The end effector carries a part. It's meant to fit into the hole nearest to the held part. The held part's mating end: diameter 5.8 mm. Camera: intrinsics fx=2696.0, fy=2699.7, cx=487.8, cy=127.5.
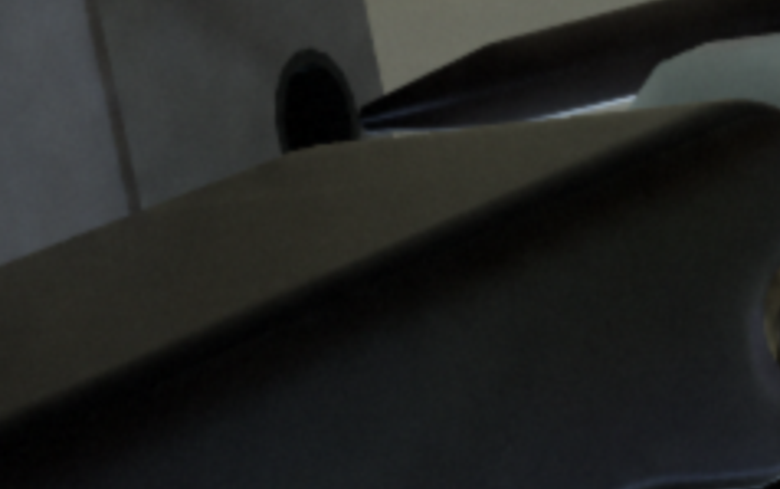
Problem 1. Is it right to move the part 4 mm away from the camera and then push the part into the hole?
No. That move goes the wrong way. Tilt the part's tail end 4 deg down in the image and 8 deg away from the camera, pivoting on its leading end. Shift the part 4 mm towards the camera. Then slide it straight in.
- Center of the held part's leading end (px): (368,119)
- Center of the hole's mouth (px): (318,124)
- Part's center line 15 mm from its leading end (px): (542,74)
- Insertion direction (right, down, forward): [-0.86, 0.13, 0.49]
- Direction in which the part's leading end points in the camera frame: [-0.78, 0.19, 0.60]
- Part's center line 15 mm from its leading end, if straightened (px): (561,89)
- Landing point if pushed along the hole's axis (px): (349,122)
